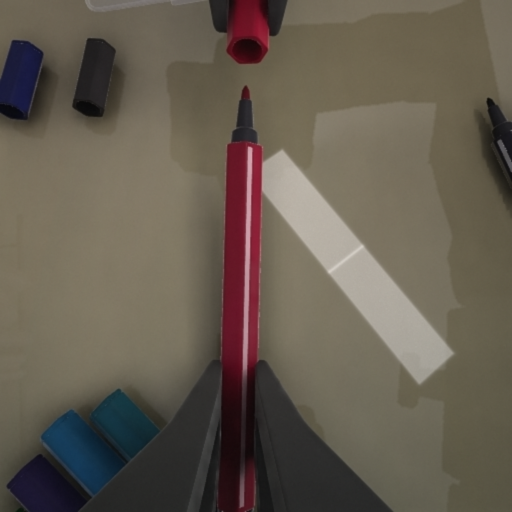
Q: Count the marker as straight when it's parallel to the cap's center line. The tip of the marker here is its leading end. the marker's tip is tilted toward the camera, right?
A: yes
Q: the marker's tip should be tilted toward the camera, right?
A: no
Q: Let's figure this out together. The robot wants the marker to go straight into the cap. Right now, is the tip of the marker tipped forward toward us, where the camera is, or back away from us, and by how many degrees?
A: Forward toward us, 11 degrees.
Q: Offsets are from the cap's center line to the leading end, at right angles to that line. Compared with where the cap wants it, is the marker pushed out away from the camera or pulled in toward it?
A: Pushed out
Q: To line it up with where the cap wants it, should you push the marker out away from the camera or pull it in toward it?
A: Pull in
